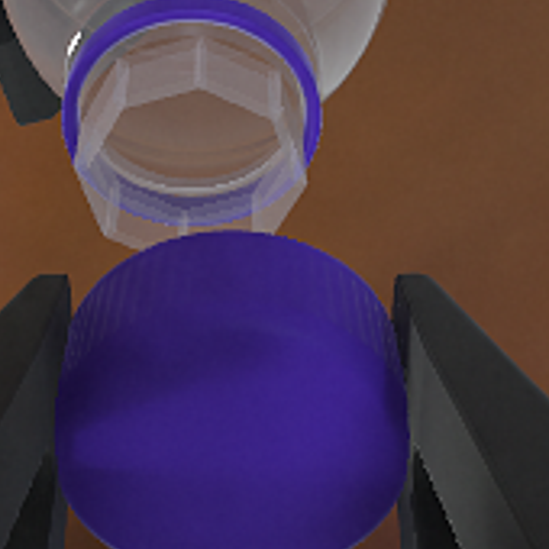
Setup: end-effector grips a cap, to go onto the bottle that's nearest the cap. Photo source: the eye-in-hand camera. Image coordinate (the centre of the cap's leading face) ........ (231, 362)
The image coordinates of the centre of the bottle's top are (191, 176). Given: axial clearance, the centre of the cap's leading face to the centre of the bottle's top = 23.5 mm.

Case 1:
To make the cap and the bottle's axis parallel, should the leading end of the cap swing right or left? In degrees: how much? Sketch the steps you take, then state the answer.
Leading end at (231, 362)
10 mm back along its center line: (231, 451)
If it were straight, that would be at (232, 453)
The difference has a component of 1.4 px left
At about 12.23 px/mm, that's 1.4 / 12.23 = 0.1 mm
Its tail end leans asin(0.1 / 10) = 1° that way, so its leading end points right
So: 1° left

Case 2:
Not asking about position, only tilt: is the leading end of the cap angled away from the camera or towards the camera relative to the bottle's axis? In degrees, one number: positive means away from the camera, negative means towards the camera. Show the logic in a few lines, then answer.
If it were straight, the cap would be seen about 45° from end-on
It's seen about 44° from end-on
Its tail end leans 45 - 44 = 1° towards the camera, so its leading end points away from the camera
So: 1

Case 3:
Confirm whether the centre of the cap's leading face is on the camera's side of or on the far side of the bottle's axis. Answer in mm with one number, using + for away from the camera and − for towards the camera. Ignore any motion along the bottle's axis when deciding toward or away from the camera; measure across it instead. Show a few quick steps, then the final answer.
Leading end at (231, 362), bottle at (191, 176)
Gap along the axis ≈ 23.5 mm
Pushed straight on, it lands at (228, 197)
Its miss has a component of 21.3 px away from the camera
Scale that way ≈ 7.71 px/mm
Offset = 21.3 / 7.71 = 2.8 mm
So: 2.8

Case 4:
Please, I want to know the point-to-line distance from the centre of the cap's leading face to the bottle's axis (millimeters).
4.8
